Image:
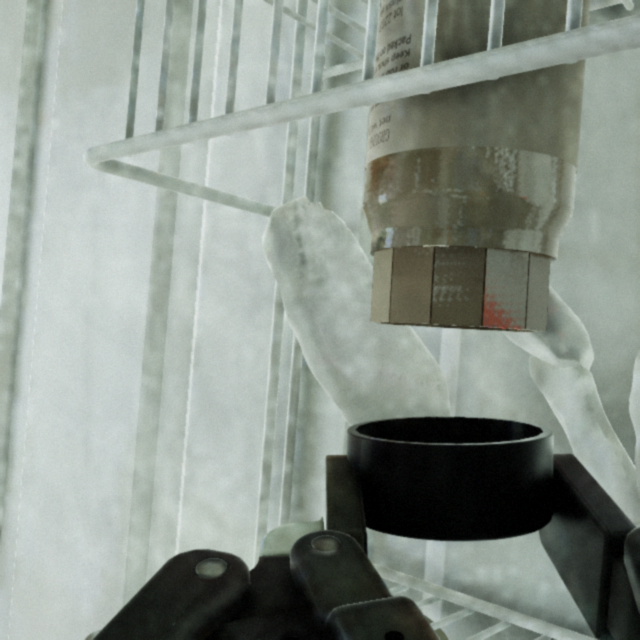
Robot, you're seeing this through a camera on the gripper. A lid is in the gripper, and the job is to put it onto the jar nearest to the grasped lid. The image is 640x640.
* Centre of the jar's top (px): [456, 327]
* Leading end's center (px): [447, 428]
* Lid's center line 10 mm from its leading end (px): [448, 473]
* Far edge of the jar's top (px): [456, 328]
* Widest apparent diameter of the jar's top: 174 px
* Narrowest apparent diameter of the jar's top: 3 px
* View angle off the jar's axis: 89°
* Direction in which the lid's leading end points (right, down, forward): [-0.02, -1.00, 0.01]
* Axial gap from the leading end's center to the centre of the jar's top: 22.5 mm
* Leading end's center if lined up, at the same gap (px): [450, 427]
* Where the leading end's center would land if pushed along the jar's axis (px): [453, 327]

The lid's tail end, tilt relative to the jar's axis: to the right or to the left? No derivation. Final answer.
Right

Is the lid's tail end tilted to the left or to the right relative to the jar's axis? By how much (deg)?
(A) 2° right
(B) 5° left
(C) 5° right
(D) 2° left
C

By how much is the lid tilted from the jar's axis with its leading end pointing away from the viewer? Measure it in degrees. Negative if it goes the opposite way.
-1
